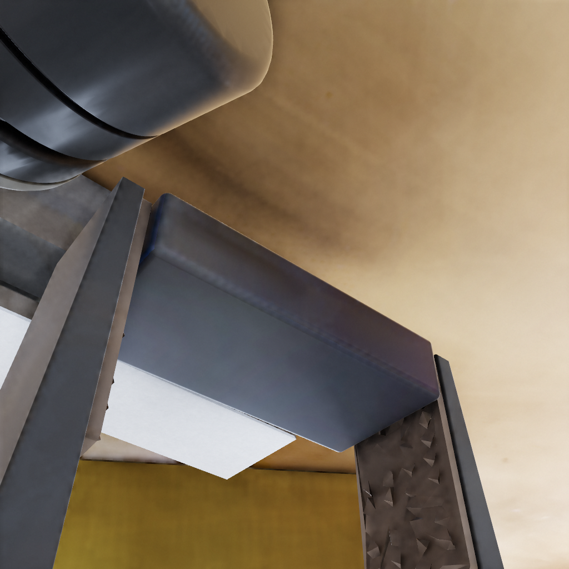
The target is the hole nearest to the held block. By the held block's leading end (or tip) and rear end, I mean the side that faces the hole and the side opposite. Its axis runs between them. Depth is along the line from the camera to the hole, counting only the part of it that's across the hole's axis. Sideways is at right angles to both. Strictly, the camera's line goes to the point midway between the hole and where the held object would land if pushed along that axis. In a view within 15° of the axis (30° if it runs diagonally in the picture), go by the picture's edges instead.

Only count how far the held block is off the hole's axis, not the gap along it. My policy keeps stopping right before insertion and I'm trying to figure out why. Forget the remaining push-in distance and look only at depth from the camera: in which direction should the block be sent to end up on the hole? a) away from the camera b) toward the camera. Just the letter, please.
b
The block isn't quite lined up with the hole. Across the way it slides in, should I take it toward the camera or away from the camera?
toward
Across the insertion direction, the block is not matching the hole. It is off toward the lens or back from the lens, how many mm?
Back from the lens, 2.9 mm.
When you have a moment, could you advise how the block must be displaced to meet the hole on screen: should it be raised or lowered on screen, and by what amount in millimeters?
Raised, 34.6 mm
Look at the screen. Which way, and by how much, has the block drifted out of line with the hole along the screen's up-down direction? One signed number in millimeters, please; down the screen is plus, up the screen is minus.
+34.6 mm
